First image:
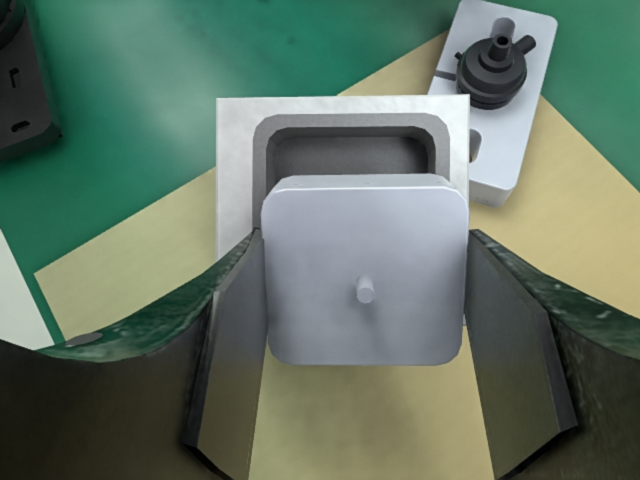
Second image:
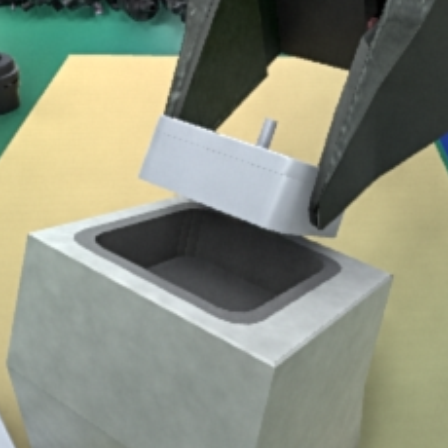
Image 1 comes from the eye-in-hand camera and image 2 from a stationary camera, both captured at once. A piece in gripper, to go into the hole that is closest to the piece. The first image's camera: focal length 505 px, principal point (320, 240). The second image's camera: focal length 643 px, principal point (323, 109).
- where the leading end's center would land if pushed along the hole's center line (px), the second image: (235, 235)
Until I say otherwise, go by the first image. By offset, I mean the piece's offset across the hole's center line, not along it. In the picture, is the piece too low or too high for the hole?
It's too low in the picture.
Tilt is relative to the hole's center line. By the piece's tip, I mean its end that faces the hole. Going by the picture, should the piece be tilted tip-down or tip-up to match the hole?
tip-down
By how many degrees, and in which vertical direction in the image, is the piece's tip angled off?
15° up
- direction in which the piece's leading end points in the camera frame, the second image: [-0.32, 0.94, -0.09]
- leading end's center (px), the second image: (241, 208)
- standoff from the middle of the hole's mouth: 10 mm
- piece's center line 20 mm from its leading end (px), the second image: (260, 151)
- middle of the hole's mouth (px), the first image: (349, 206)
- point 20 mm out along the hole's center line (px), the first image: (348, 203)
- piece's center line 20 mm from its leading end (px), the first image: (363, 280)
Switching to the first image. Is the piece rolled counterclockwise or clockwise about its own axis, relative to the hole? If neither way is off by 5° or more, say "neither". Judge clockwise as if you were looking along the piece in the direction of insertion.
neither
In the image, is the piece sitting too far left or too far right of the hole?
Right
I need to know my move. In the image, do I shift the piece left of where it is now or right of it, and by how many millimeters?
Left of it, 4 mm
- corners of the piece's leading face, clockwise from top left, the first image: (270, 175), (454, 173), (446, 333), (277, 332)
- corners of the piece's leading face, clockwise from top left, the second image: (128, 174), (215, 190), (341, 238), (277, 233)
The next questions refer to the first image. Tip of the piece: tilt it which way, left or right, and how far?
2° to the right
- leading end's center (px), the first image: (361, 257)
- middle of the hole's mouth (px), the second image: (215, 251)
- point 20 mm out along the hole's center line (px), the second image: (228, 190)
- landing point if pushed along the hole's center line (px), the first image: (361, 256)
